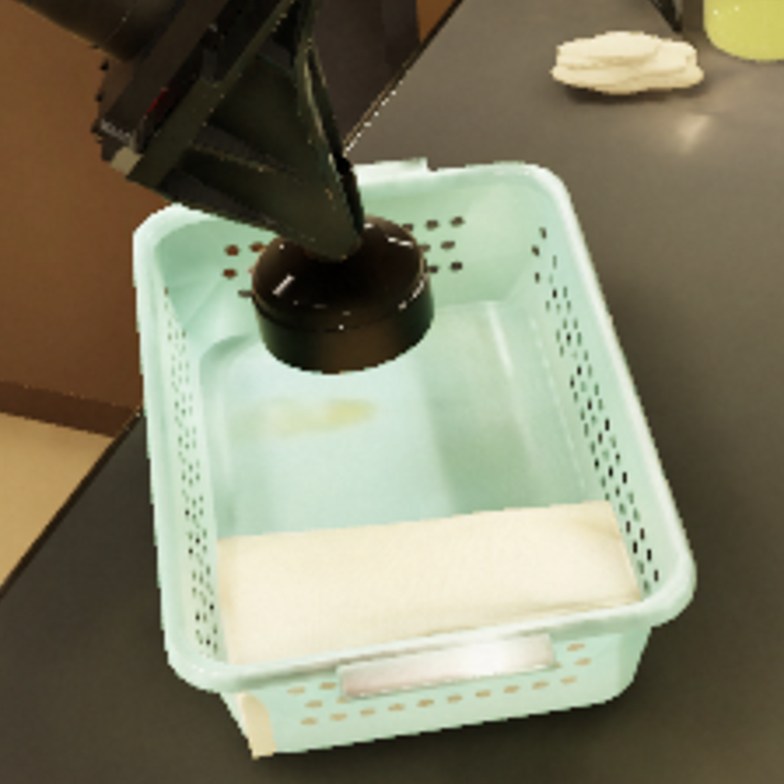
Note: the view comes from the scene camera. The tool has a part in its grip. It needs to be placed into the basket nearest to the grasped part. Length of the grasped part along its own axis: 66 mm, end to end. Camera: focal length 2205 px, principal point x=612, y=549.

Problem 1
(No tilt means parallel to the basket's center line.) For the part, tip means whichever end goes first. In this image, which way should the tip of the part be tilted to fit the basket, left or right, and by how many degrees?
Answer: Left, 4 degrees
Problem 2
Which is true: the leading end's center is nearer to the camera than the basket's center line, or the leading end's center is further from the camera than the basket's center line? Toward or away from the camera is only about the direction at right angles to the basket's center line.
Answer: Further
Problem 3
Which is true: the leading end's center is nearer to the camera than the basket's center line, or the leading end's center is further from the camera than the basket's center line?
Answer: Further
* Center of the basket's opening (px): x=388, y=384
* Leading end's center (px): x=347, y=320
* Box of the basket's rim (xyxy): [142, 162, 691, 674]
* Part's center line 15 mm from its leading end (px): x=341, y=287
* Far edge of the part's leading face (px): x=342, y=269
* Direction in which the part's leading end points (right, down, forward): [0.08, 0.72, 0.68]
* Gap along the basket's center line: 12 mm
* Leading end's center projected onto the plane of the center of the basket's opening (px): x=350, y=345
